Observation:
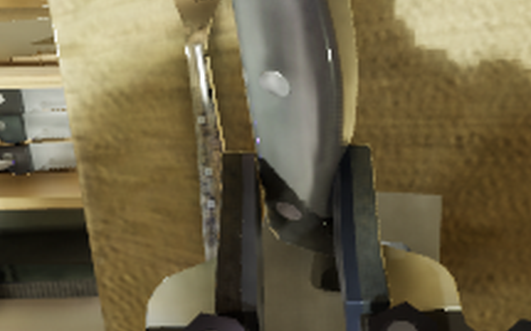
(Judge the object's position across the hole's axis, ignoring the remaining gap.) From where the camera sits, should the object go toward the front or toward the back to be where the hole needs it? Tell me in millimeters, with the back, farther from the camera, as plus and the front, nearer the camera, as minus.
-3.5 mm

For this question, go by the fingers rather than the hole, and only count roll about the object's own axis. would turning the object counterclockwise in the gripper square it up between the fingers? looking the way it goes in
yes

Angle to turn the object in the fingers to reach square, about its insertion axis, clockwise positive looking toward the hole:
-25°

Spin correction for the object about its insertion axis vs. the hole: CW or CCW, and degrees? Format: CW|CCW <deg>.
CCW 12

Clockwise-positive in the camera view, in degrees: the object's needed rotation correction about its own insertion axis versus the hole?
-12°

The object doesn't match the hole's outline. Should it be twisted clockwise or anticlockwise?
anticlockwise

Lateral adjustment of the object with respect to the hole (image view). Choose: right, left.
Right

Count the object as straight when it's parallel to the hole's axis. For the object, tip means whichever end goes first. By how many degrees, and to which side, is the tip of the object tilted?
4° to the left
